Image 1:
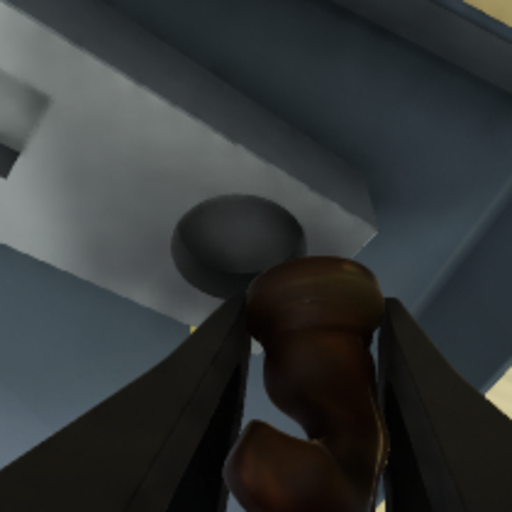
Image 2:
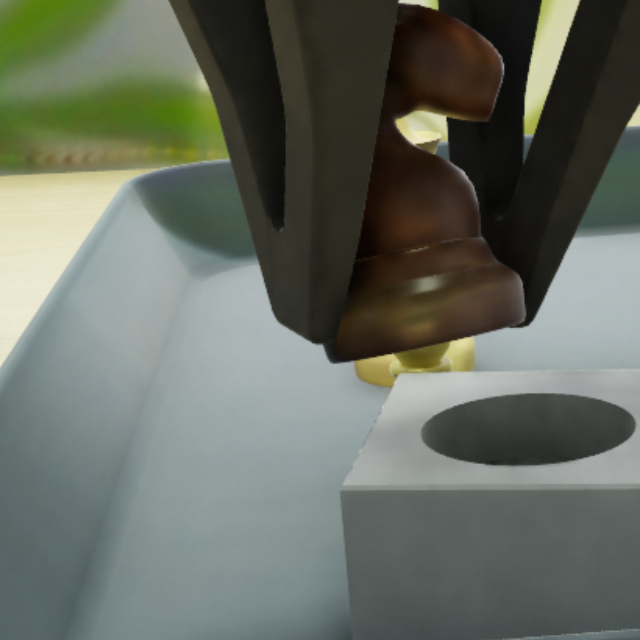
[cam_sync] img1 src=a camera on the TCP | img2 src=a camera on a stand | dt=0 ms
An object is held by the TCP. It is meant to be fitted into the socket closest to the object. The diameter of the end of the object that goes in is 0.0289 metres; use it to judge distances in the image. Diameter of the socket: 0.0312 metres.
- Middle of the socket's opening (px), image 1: [240, 251]
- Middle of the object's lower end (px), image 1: [313, 292]
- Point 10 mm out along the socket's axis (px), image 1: [238, 279]
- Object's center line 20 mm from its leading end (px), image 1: [322, 384]
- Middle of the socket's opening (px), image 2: [527, 427]
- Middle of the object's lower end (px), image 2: [427, 342]
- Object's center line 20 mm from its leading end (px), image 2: [396, 200]
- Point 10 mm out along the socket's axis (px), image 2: [524, 361]
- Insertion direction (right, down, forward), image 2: [0.08, 0.94, 0.32]
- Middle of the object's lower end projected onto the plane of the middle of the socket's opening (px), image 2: [434, 452]
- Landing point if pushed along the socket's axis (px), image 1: [308, 245]

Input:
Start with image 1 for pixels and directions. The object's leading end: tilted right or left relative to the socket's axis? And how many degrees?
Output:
1° left

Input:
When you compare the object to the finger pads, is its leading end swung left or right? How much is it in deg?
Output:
8° left

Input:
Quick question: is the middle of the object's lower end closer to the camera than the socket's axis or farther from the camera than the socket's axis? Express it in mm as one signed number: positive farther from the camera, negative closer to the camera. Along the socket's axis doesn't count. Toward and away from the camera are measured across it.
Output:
-1.0

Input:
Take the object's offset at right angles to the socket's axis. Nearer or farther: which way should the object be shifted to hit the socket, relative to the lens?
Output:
Farther

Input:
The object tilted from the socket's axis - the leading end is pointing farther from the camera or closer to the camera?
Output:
Closer

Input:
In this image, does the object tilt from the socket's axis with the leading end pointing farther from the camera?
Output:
No

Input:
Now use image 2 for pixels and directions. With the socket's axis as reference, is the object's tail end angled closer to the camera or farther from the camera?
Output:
Farther

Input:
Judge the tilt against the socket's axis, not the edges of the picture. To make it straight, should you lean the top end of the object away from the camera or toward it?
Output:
toward
